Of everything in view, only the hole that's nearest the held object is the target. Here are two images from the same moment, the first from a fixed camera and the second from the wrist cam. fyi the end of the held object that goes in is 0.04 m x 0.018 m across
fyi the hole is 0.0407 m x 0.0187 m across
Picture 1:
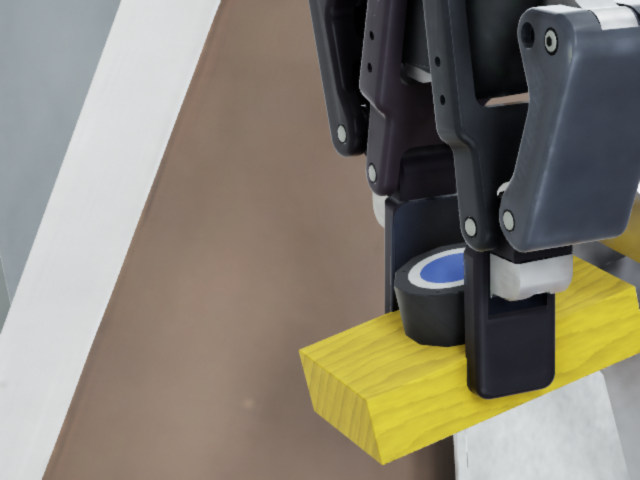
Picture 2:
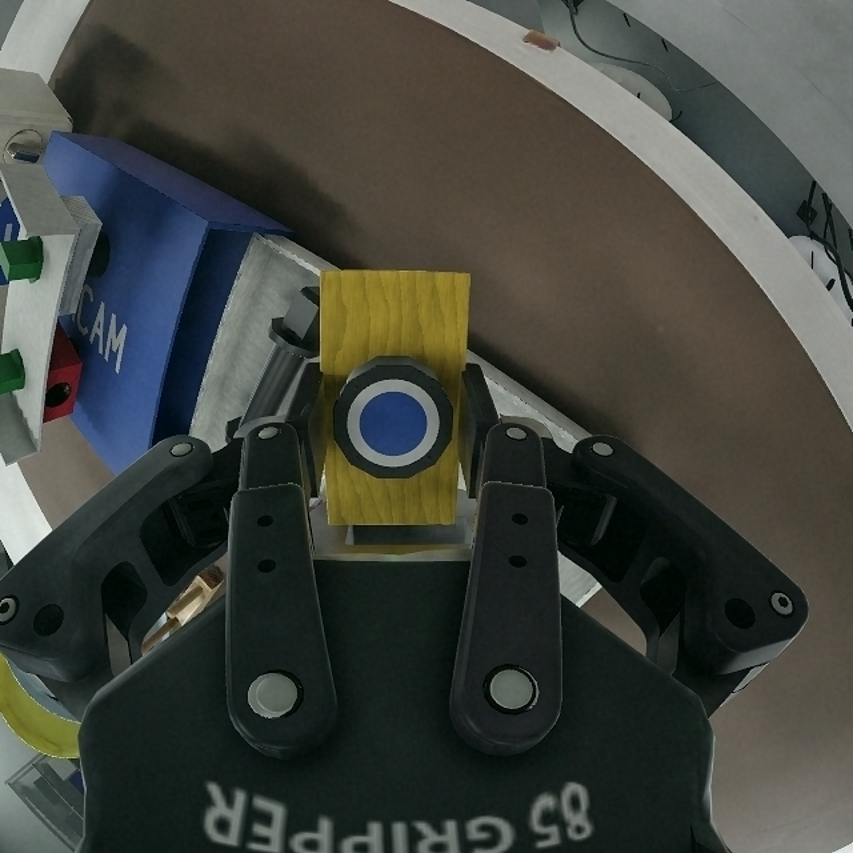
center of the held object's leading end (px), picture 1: (599, 295)
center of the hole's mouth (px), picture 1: (605, 273)
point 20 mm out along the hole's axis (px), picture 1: (541, 303)
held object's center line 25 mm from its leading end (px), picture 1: (516, 330)
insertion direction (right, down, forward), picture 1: [0.87, -0.38, 0.32]
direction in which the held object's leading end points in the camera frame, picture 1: [0.88, -0.35, 0.31]
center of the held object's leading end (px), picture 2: (391, 511)
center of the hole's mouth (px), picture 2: (408, 529)
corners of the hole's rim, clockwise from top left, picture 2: (351, 515), (466, 515), (473, 543), (344, 544)
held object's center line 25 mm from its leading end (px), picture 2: (391, 440)
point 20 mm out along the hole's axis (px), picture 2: (408, 475)
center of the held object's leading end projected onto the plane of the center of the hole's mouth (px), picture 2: (391, 527)
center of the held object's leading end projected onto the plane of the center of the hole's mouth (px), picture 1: (618, 286)
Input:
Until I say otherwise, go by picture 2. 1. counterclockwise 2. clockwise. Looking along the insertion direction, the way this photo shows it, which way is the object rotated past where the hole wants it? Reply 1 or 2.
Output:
1
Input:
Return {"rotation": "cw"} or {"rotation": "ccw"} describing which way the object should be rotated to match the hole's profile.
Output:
{"rotation": "cw"}
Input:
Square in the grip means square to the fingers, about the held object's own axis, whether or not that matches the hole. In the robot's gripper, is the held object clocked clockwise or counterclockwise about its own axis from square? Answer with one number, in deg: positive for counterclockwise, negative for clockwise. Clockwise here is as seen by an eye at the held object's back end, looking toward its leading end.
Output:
1.2
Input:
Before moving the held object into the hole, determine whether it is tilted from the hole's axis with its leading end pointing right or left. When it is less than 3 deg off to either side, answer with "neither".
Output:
neither
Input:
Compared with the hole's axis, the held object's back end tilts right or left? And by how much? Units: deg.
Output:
right, 1.3 deg
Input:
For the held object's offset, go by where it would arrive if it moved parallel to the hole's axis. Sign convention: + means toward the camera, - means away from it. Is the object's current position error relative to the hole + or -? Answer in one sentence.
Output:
The error is -.
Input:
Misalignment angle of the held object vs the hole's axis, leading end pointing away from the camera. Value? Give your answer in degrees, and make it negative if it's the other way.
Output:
1.3
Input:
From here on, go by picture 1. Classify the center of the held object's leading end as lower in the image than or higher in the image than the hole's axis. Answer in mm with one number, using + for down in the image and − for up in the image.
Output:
4.4
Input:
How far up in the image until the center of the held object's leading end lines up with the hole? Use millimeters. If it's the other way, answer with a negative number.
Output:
4.4
